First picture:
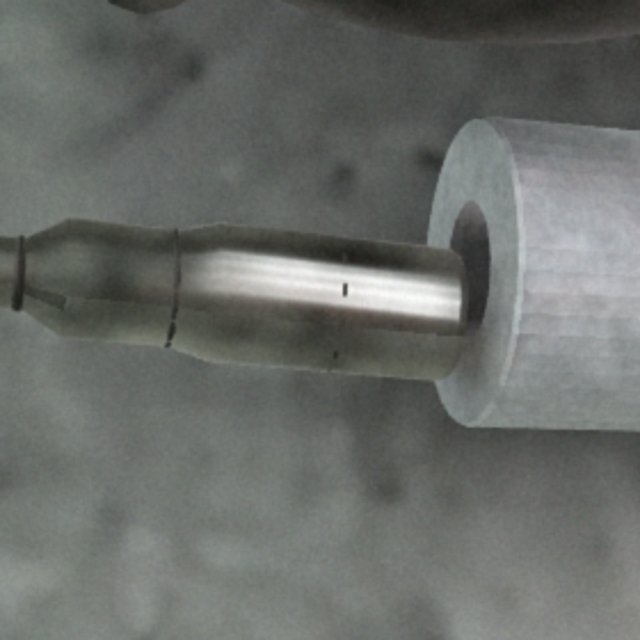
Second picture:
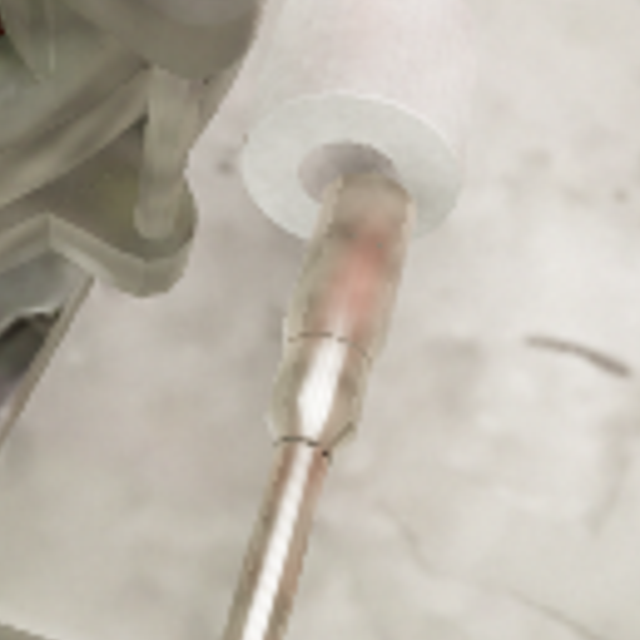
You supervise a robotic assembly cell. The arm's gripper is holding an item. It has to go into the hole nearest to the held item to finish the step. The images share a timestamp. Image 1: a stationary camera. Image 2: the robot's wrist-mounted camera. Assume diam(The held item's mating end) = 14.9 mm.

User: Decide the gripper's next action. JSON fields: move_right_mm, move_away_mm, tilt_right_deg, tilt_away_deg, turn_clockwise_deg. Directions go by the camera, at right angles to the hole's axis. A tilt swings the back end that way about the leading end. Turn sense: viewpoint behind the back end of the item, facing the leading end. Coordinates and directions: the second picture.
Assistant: {"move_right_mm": -3.9, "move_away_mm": -2.8, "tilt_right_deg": 4, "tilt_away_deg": -1, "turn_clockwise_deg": 0}
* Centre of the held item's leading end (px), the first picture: (451,315)
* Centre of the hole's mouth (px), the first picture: (467,272)
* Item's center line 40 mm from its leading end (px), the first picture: (74,278)
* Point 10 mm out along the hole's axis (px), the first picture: (380,267)
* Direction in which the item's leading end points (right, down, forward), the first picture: [0.93, 0.06, 0.35]
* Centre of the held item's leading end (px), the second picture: (370,202)
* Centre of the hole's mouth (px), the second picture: (348,178)
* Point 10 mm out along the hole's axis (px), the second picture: (338,226)
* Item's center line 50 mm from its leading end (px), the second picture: (294,484)
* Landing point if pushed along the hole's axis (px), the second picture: (371,195)
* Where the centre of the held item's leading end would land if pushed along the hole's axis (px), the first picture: (465,316)
